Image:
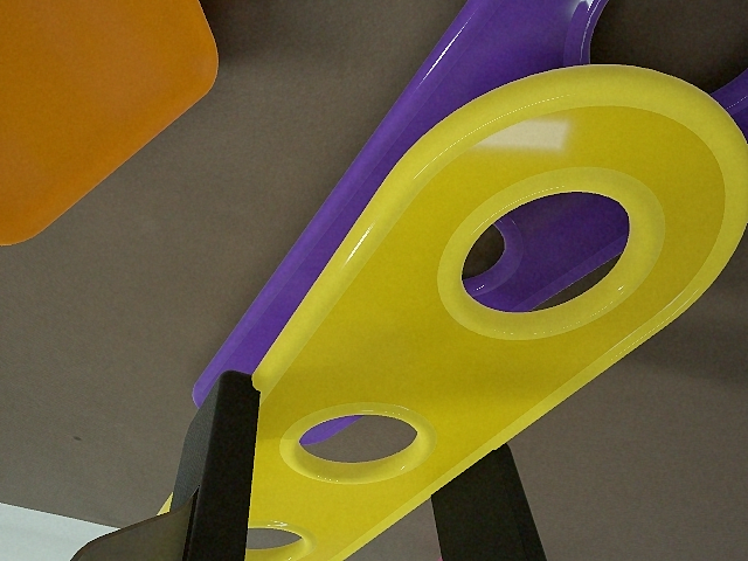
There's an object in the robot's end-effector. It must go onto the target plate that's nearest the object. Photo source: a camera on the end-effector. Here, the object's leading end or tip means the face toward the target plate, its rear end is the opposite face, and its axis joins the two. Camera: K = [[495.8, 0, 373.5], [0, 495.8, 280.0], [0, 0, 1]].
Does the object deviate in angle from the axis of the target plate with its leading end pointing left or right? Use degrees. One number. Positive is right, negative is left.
-12

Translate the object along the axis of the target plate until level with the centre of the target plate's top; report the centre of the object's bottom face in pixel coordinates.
(378, 311)

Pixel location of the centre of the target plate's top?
(379, 313)

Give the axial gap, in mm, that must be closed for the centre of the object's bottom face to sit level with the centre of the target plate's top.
30.1 mm

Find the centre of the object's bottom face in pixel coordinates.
(358, 431)

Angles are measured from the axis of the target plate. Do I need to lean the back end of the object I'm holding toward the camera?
No.

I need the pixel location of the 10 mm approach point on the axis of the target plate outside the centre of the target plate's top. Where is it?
(373, 348)

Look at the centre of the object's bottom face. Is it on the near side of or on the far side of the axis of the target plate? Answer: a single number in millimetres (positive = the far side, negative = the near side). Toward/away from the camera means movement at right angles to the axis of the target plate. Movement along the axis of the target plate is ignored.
-0.6

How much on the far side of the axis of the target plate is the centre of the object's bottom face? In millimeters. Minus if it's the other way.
-0.6

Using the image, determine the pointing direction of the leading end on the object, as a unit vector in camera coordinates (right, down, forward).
[-0.08, -0.67, 0.73]

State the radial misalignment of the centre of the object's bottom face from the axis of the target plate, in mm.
0.7 mm
